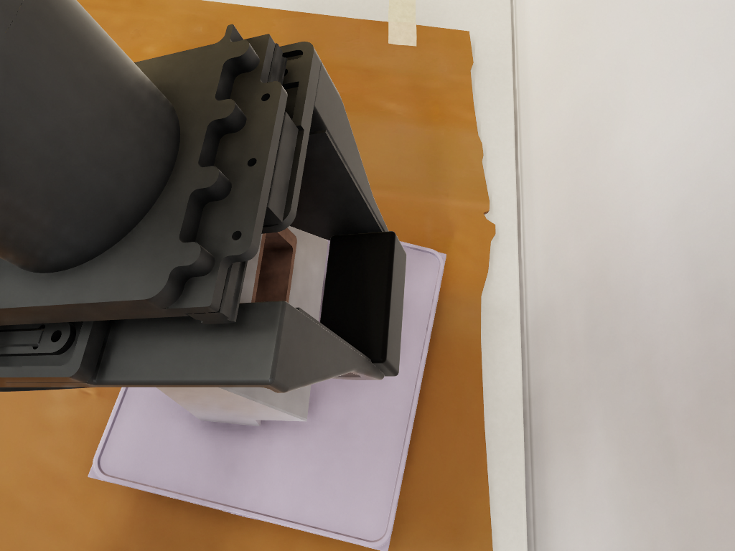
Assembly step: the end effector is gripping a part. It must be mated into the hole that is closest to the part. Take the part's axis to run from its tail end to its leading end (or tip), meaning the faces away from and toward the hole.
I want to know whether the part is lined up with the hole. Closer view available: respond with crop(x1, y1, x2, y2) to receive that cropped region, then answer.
crop(200, 180, 480, 460)
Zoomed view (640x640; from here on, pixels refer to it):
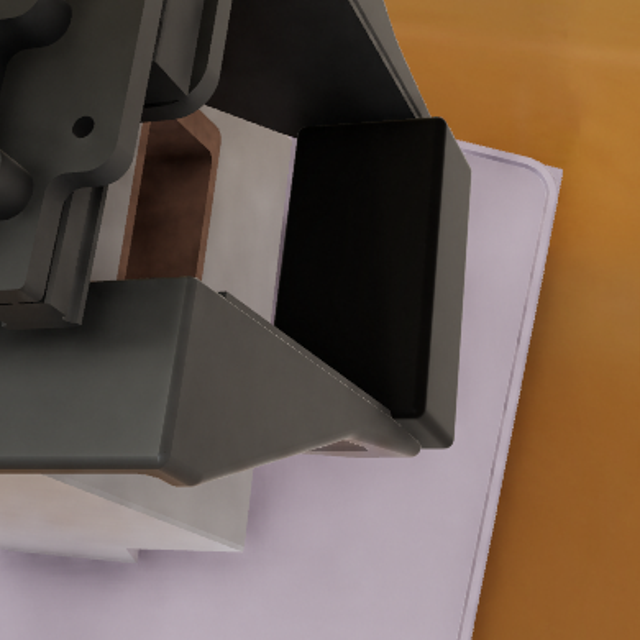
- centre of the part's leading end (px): (299, 285)
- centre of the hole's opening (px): (163, 268)
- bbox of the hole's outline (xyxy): [104, 98, 213, 438]
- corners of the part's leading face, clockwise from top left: (295, 123), (334, 175), (303, 450), (258, 416)
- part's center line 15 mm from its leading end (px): (385, 282)
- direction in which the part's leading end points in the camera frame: [-0.95, 0.05, 0.31]
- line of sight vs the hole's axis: 60.7°
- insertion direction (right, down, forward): [-0.94, 0.06, 0.34]
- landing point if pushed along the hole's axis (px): (177, 290)
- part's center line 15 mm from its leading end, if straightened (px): (384, 281)

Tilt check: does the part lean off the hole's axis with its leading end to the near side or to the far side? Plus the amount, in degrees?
2.1° to the near side

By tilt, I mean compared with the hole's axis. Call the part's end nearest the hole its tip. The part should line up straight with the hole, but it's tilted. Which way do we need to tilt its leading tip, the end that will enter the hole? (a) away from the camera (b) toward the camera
a

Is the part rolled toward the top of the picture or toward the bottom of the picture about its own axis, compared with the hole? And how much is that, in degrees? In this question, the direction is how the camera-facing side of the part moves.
1.9° up

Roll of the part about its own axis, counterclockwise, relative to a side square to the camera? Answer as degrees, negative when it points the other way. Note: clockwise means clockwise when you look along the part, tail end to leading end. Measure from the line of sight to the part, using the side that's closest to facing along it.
-22.4

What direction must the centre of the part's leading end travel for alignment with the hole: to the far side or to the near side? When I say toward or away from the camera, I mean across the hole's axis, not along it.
near side

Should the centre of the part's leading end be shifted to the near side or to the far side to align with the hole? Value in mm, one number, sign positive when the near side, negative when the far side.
4.4

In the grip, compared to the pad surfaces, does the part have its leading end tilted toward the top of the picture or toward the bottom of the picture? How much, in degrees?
0.1° up

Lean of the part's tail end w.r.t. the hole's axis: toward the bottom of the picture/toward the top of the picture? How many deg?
0.6° down
